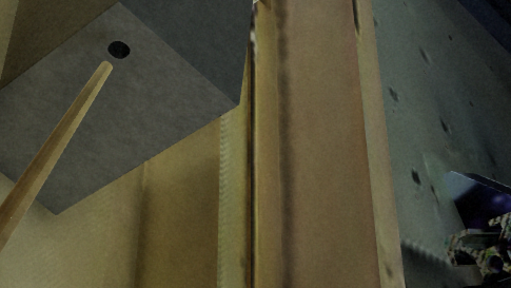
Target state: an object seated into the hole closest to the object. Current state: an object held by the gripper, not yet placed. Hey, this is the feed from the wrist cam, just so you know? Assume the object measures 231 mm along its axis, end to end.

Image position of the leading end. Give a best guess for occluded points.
[106, 65]
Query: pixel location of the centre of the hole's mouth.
[118, 49]
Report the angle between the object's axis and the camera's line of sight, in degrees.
46°
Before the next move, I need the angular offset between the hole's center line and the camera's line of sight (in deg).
40°
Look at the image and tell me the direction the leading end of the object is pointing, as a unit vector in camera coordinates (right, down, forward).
[0.46, -0.59, 0.67]
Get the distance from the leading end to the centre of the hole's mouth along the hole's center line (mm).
10.8 mm
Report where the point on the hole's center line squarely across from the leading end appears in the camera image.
[110, 78]
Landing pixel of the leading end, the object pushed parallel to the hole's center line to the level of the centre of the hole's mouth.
[115, 37]
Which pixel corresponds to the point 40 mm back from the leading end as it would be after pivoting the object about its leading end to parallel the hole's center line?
[71, 190]
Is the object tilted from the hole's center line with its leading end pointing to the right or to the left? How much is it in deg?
Right, 12°
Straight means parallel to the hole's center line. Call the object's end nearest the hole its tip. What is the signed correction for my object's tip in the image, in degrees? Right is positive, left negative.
-12°
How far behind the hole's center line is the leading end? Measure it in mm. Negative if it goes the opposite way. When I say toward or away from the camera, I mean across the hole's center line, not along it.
-3.5
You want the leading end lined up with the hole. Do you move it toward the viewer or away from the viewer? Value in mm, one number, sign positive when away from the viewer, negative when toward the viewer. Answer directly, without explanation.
3.5
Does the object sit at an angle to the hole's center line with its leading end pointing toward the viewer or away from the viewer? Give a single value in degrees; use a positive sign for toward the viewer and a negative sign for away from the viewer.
4
